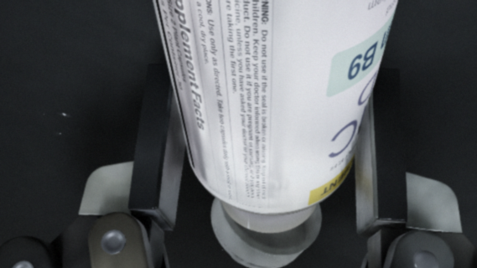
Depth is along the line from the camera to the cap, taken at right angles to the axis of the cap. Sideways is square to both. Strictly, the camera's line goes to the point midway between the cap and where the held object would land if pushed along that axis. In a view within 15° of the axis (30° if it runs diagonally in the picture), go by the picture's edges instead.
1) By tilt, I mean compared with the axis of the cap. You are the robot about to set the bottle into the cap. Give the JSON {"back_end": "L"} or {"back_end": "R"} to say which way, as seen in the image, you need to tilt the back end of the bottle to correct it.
{"back_end": "R"}
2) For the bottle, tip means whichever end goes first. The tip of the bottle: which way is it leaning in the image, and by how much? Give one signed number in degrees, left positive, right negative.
-17°
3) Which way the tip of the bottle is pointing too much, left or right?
It points too much to the right.
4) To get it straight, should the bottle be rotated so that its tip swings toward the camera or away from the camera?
Toward the camera
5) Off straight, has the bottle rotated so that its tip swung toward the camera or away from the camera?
Away from the camera
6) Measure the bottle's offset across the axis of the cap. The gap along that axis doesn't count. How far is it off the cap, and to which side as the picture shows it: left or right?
4.2 mm to the left
